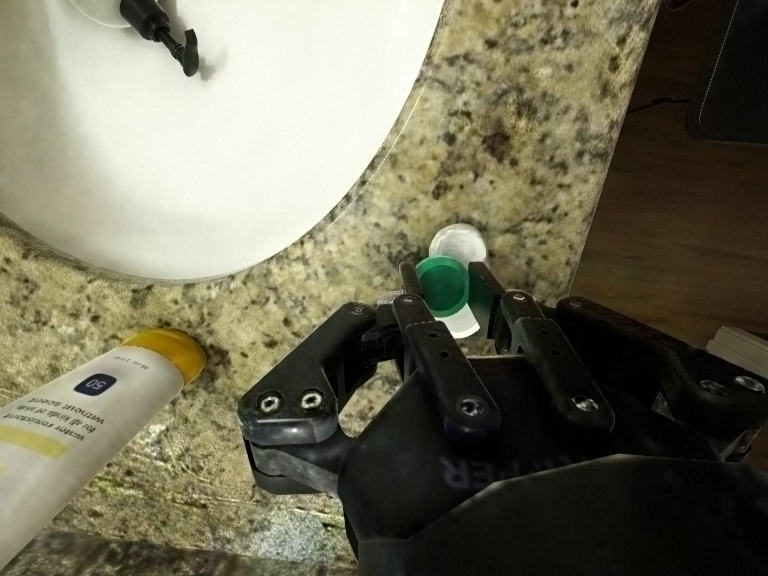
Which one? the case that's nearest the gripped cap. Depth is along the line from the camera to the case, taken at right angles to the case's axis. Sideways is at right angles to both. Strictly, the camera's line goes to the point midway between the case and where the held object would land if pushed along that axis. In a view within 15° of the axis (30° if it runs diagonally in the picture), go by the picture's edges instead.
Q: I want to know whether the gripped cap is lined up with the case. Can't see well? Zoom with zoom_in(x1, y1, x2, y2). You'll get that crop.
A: zoom_in(340, 190, 490, 340)
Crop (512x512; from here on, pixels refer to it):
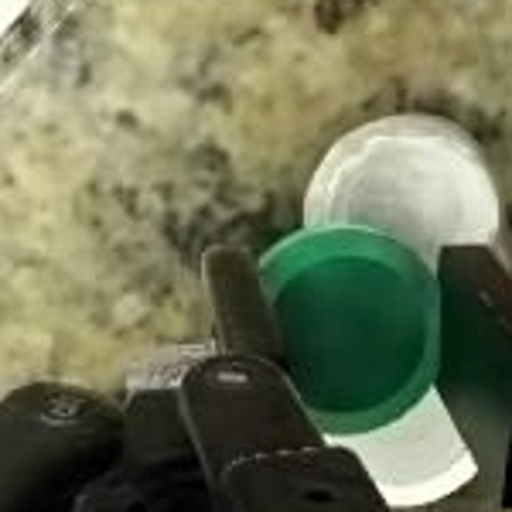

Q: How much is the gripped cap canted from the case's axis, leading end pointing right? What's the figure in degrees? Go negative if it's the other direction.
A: -7.0

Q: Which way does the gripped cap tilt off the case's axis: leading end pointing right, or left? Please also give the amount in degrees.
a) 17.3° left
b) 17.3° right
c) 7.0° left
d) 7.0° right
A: c

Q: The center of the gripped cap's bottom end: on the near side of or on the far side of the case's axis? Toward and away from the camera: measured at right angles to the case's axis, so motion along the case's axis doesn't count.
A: far side

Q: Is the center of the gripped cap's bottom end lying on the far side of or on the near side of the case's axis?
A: far side

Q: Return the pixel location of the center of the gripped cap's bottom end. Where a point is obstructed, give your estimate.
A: [333, 323]

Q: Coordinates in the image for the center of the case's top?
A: [411, 221]

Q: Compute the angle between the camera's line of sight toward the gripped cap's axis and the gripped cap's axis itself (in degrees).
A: 15.9°

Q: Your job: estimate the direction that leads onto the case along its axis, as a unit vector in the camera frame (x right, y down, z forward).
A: [0.04, -0.32, 0.95]

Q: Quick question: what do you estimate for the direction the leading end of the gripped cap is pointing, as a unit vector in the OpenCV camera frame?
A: [-0.04, -0.21, 0.98]

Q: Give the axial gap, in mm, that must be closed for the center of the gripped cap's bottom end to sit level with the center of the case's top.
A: 9 mm

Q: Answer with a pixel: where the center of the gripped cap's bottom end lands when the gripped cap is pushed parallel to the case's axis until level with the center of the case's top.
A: [327, 305]

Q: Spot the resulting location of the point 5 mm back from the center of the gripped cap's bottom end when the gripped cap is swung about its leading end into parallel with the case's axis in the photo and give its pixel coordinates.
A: [337, 333]
